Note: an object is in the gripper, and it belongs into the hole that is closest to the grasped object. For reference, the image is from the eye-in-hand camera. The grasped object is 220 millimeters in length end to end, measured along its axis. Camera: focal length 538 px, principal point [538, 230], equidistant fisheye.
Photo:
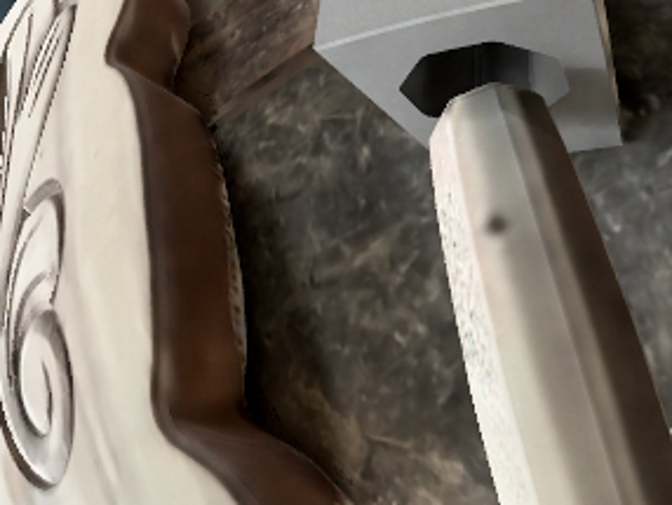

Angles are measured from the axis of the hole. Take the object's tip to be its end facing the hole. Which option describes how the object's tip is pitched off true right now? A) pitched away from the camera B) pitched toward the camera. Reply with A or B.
A
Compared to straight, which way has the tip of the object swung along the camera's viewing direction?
Away from the camera
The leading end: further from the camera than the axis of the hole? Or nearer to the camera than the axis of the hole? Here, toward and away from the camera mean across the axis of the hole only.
Further
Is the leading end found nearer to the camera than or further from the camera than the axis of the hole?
Further
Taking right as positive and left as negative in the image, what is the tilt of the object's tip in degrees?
-10°
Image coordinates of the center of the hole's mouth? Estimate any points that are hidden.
[485, 88]
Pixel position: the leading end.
[488, 117]
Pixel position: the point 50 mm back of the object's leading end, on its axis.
[563, 381]
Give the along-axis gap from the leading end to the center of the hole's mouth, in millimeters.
5.2 mm
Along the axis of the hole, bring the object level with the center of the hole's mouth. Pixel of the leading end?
[488, 93]
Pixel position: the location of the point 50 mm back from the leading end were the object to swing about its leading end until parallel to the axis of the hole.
[502, 396]
